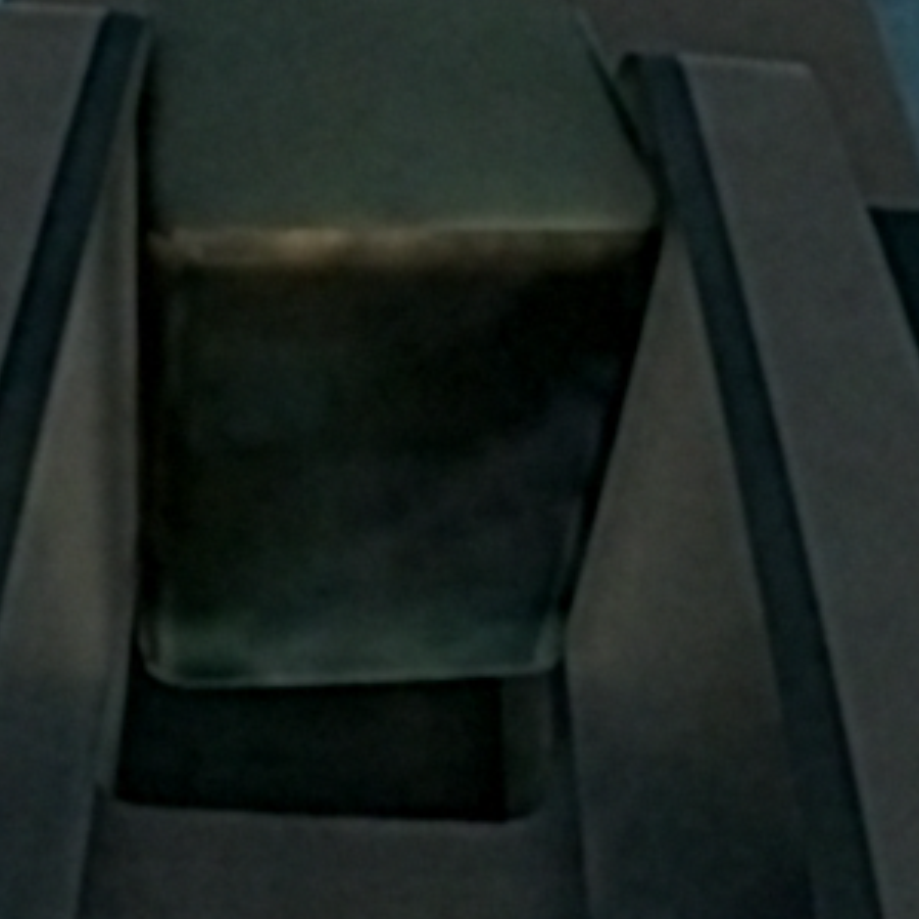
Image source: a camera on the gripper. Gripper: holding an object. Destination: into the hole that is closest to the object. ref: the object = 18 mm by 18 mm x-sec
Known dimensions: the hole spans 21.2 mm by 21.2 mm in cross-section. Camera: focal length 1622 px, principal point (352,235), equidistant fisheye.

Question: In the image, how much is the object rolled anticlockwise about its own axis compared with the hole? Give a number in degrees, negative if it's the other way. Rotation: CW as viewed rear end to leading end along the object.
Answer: +7

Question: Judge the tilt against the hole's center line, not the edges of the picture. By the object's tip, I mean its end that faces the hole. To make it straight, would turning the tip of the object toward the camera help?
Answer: No

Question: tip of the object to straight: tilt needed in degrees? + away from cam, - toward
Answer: +11°

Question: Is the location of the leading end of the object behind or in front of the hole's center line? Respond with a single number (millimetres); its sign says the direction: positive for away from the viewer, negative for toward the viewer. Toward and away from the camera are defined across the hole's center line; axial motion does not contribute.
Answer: +0.1

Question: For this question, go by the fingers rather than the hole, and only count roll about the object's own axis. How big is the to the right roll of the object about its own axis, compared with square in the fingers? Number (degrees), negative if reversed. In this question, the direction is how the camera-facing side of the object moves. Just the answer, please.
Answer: +8

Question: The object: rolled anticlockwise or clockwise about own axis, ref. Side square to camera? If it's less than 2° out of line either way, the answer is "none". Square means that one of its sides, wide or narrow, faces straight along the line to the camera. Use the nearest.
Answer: Anticlockwise
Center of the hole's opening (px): (328,613)
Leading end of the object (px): (338,529)
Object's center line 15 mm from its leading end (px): (368,261)
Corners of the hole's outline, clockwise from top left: (129,422), (535,446), (555,824), (86,801)
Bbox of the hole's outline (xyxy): [86, 422, 555, 824]
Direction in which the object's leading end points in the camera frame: [-0.08, 0.80, 0.59]
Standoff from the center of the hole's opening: 7.7 mm
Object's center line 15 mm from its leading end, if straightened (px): (366,315)
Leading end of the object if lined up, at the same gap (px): (339,530)
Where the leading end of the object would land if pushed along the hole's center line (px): (327,612)
